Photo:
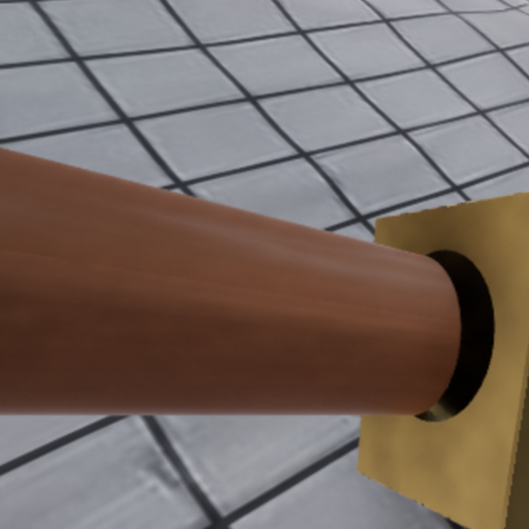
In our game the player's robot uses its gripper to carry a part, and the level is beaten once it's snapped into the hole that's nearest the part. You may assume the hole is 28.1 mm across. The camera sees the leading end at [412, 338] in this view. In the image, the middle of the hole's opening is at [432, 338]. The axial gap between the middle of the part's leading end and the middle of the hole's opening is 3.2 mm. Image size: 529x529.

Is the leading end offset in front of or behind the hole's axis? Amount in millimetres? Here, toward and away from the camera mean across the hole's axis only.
1.5 mm behind

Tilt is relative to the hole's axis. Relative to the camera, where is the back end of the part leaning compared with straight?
Away from the camera

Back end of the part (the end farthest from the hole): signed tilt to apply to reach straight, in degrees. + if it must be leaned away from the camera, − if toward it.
-3°

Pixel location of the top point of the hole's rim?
[441, 250]

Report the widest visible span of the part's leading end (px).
159

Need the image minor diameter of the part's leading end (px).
90

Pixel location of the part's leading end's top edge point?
[420, 256]

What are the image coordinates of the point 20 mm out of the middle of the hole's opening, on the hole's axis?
[326, 326]

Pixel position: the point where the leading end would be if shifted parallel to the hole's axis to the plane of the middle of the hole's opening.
[426, 340]

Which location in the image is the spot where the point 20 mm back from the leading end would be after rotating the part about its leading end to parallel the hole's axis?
[300, 325]
